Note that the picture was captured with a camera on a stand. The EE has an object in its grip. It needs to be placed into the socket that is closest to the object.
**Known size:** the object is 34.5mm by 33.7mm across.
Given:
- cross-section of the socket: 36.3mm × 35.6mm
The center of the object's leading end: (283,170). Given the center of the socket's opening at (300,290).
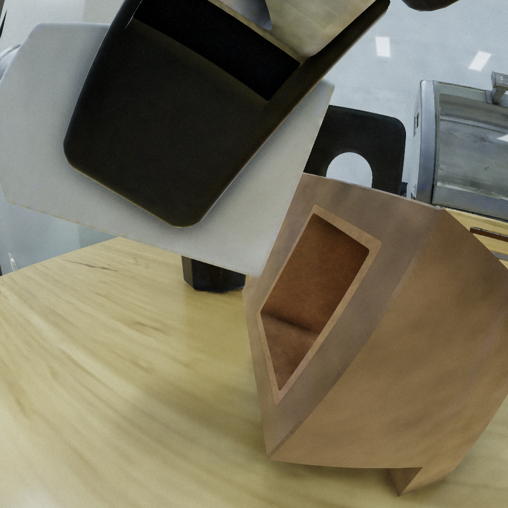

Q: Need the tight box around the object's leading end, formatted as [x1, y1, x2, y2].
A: [253, 83, 338, 280]
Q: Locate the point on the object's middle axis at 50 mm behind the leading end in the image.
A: (63,112)
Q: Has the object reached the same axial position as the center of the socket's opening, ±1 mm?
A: No
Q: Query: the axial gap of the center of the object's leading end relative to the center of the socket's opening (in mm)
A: 18.1 mm
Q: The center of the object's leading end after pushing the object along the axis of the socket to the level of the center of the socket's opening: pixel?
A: (354,208)
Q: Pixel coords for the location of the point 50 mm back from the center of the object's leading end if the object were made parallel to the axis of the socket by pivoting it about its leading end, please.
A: (68,86)
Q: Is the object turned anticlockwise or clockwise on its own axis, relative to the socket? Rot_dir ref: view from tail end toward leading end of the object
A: Clockwise
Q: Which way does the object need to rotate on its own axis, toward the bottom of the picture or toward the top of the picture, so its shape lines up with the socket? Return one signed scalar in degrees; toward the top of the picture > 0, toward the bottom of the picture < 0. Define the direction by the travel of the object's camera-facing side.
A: +7
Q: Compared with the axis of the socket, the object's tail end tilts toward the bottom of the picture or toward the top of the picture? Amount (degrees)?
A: Down, 6°
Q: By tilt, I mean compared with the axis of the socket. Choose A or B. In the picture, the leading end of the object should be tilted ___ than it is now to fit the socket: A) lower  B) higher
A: A
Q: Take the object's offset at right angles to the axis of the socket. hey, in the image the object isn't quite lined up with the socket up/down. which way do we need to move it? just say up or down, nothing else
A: down
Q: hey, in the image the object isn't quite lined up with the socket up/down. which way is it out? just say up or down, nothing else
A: up
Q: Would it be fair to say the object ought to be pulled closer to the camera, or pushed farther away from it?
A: pushed
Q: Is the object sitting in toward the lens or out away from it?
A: in
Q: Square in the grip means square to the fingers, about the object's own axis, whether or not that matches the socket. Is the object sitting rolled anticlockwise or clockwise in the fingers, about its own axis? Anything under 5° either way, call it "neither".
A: Anticlockwise
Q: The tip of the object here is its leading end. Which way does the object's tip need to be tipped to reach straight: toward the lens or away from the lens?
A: Away from the lens, by 3°.
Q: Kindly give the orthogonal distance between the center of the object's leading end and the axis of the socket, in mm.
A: 23.9 mm
